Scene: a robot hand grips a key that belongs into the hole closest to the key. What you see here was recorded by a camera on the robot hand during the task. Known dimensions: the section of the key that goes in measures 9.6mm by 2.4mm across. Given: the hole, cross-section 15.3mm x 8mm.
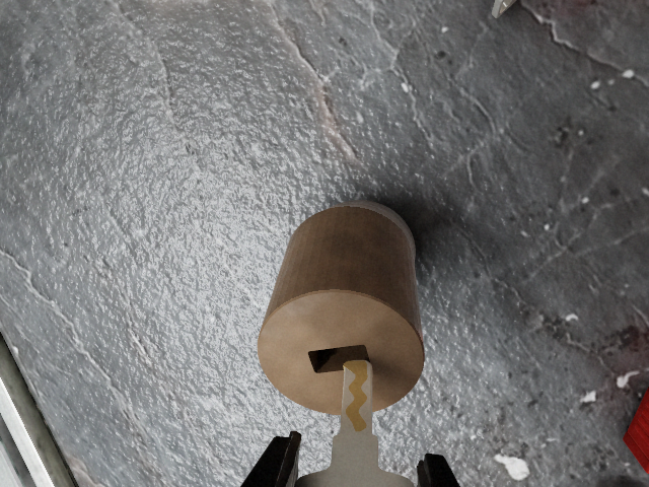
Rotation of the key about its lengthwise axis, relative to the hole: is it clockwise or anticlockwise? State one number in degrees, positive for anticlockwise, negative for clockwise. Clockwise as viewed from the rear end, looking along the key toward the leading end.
-8

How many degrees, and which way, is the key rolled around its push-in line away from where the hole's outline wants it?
8° clockwise.

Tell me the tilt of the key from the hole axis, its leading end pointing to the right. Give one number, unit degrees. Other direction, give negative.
0

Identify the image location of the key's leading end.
(357, 362)

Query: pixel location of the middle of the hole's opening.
(339, 359)

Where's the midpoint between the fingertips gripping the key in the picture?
(356, 469)

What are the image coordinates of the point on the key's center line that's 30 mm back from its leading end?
(353, 469)

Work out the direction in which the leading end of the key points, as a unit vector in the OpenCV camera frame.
[0.09, -0.50, 0.86]

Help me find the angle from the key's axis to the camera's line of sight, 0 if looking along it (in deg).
44°

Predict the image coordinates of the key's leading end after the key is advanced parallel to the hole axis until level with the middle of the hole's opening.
(358, 360)
